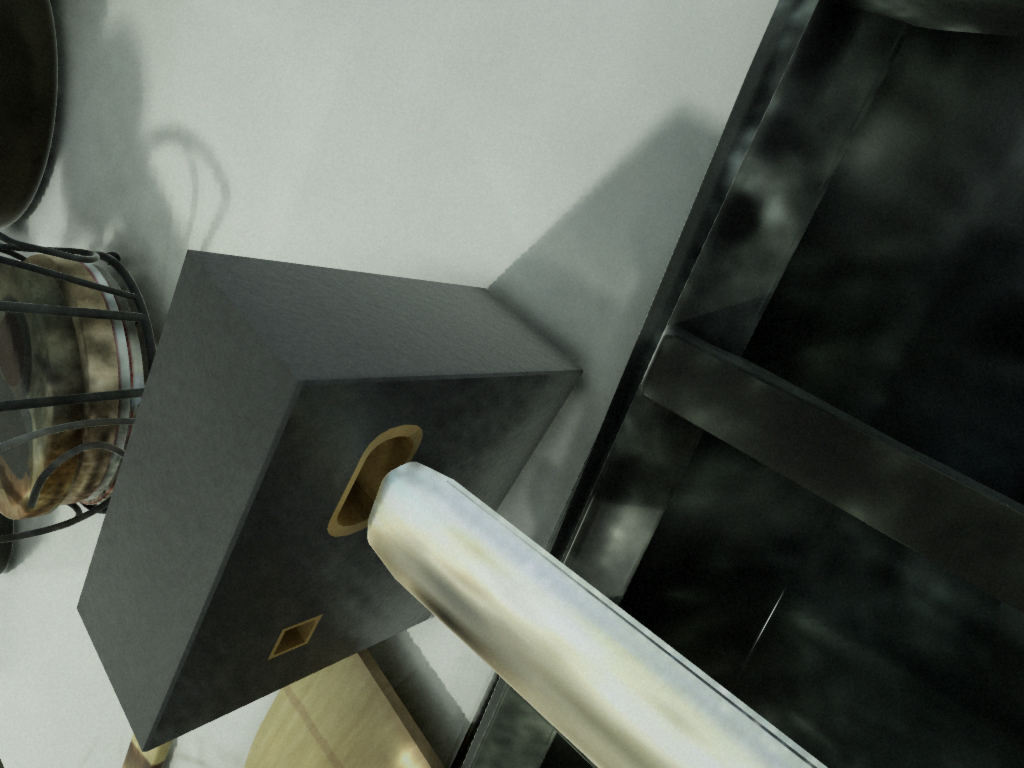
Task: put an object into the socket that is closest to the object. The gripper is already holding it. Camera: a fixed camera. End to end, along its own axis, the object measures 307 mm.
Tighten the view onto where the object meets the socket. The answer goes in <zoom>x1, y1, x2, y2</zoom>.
<zoom>170, 258, 680, 768</zoom>
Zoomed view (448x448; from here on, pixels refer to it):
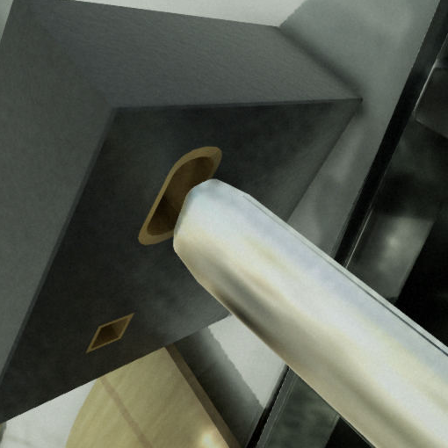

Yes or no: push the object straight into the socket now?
No. Tilt the object's tail end 9° left and 3° to the far side, pivoting on its leading end. Then slide it straight in.
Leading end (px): [190, 210]
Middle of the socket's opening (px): [180, 197]
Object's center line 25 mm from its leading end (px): [284, 289]
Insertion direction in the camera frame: [-0.66, -0.60, 0.46]
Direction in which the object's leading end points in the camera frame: [-0.75, -0.47, 0.46]
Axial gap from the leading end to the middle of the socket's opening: 3.6 mm
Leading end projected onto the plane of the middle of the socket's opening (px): [179, 197]
